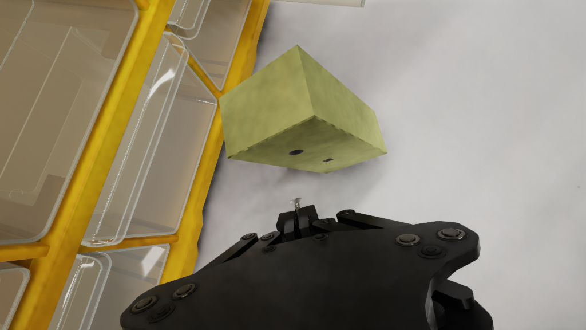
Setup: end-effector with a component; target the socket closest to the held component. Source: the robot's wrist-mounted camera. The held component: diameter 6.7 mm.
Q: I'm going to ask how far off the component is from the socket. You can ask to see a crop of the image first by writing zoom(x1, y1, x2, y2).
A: zoom(230, 140, 330, 240)
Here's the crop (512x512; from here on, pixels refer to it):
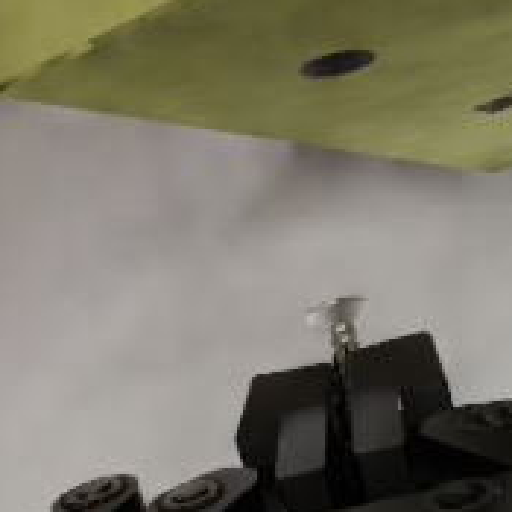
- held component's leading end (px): [336, 305]
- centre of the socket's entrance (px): [338, 64]
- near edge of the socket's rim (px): [336, 52]
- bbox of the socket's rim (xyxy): [302, 50, 373, 76]
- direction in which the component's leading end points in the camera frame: [-0.21, -0.91, 0.35]
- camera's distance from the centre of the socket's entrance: 14.2 cm
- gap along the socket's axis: 25 mm
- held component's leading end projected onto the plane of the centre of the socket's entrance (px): [290, 81]
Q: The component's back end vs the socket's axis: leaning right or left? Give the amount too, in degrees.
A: 1° right
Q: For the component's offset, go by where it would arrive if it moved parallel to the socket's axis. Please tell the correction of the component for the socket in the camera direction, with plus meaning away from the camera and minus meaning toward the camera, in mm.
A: -3 mm
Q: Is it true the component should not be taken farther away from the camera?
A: Yes
